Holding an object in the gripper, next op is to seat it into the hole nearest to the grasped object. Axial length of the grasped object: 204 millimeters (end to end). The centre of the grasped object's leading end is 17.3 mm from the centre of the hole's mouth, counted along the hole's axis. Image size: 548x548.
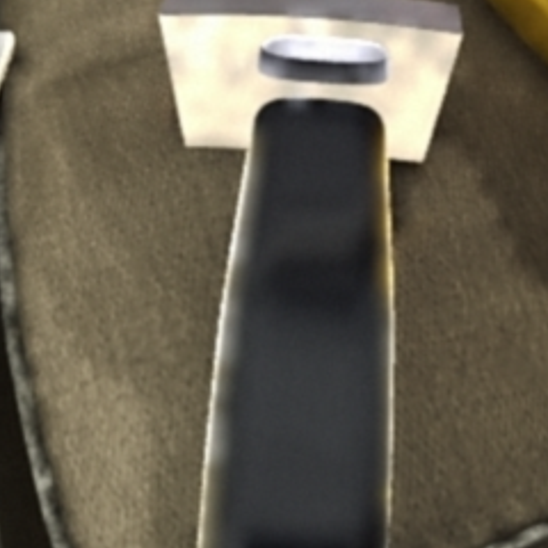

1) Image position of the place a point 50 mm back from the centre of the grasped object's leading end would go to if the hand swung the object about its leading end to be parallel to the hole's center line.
(311, 240)
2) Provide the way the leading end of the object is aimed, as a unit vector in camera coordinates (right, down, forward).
[0.06, -0.97, 0.25]
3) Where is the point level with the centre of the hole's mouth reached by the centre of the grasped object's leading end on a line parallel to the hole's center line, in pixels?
(323, 76)
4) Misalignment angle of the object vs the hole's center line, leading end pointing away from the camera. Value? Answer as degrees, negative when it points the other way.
-1
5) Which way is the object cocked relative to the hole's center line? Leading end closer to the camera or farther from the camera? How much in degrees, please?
Closer, 1 degree
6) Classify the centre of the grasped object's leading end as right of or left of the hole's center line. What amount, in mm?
0.0 mm
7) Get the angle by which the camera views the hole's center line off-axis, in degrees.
42 degrees
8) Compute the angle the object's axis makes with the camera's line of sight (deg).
49 degrees
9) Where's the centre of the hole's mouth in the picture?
(324, 61)
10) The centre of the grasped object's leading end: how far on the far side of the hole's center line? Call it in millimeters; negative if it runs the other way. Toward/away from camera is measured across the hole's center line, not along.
7.4
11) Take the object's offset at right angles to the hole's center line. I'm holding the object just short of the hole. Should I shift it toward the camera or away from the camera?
I should shift it toward the camera.
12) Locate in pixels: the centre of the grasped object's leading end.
(320, 112)
